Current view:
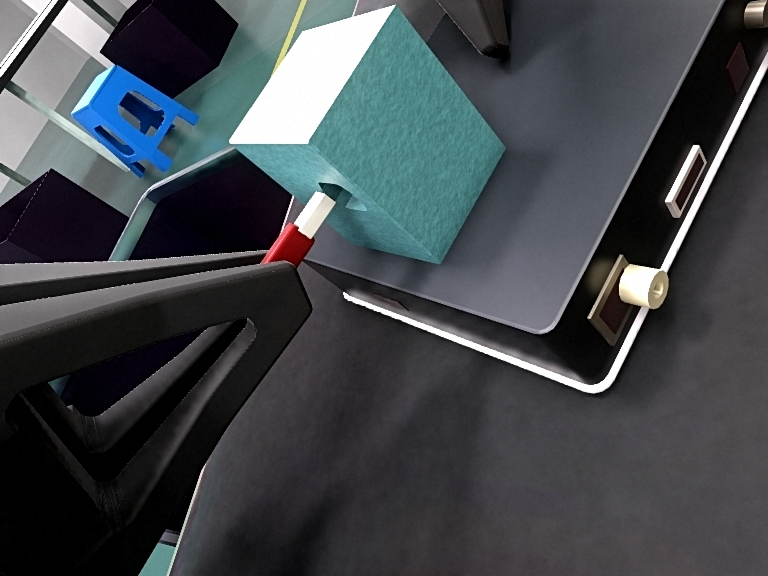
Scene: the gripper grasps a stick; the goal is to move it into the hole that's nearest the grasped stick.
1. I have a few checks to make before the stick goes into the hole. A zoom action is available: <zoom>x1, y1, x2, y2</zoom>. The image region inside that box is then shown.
<zoom>260, 170, 390, 300</zoom>
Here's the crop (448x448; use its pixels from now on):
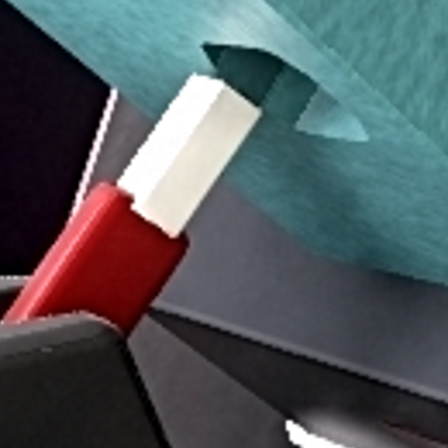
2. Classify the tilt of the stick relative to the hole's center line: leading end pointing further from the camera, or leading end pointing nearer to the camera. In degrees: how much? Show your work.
If it were straight, the stick would be seen about 75° from end-on
It's seen about 85° from end-on
Its back end leans 85 - 75 = 10° further from the camera, so its leading end points nearer to the camera
=> 10° nearer
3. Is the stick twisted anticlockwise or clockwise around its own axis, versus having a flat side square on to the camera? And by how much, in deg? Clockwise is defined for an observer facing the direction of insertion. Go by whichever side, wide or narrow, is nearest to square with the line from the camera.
15° clockwise
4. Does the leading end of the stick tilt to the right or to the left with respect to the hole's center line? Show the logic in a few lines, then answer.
Leading end at (228, 91)
10 mm back along its center line: (146, 211)
If it were straight, that would be at (153, 212)
The difference has a component of 7.2 px to the left
At about 14.85 px/mm, that's 7.2 / 14.85 = 0.5 mm
Its back end leans asin(0.5 / 10) = 3° that way, so its leading end points to the right
=> Right
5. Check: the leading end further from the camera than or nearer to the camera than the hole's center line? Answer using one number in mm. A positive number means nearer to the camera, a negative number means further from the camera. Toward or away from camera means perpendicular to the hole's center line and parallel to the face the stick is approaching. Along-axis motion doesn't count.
-3.1
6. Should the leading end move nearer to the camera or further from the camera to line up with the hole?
Nearer
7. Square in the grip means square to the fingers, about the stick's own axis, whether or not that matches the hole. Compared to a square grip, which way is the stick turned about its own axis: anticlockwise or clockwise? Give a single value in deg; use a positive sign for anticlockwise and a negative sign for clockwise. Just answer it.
14
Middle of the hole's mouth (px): (284, 92)
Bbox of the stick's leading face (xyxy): [193, 72, 265, 111]
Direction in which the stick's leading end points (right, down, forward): [0.56, -0.83, 0.02]
